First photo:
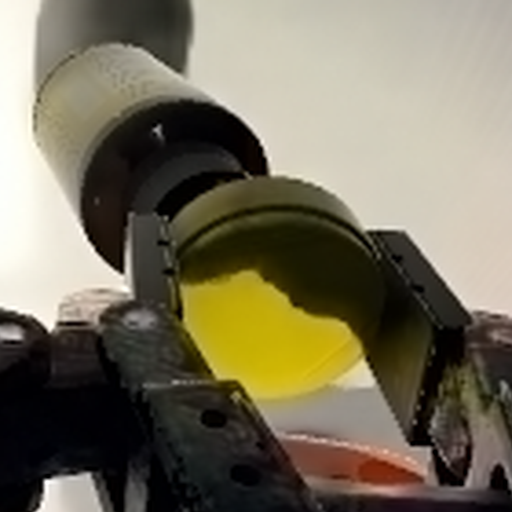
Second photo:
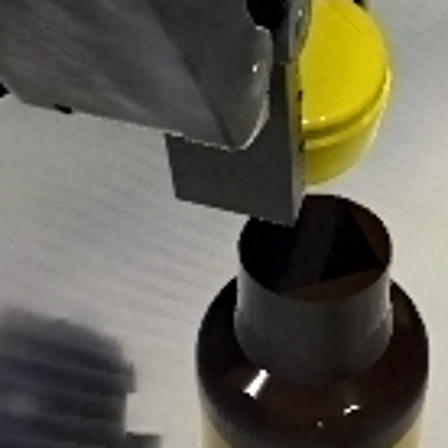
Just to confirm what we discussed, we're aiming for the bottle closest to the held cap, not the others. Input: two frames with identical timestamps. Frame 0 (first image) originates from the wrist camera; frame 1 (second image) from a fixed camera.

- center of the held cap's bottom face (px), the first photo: (259, 269)
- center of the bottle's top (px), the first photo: (211, 235)
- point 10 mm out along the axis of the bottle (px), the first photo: (227, 253)
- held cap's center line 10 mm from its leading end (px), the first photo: (268, 301)
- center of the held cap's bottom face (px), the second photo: (274, 101)
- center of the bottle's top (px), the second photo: (315, 243)
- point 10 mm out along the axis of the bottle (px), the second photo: (316, 202)
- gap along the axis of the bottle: 34 mm
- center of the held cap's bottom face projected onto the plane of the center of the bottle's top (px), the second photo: (274, 247)
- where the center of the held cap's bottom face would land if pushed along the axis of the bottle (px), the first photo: (199, 205)
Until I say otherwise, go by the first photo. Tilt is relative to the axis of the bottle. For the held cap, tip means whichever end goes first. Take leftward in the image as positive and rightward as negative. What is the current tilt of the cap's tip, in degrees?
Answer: -12.5°
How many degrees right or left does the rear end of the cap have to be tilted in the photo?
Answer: 12.5° right.
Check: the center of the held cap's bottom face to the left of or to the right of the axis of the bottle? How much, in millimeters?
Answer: 3 mm left
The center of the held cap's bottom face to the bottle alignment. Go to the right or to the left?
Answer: right
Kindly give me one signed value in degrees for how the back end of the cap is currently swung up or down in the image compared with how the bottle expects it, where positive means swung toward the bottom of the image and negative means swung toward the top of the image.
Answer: +9.4°
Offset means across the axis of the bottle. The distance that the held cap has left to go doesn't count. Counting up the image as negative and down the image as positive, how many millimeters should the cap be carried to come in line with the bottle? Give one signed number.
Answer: +8 mm
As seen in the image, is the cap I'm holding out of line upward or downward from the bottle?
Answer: upward
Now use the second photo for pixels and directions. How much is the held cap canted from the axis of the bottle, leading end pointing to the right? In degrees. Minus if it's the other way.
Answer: -5.8
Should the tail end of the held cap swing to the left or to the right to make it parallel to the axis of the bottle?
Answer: left
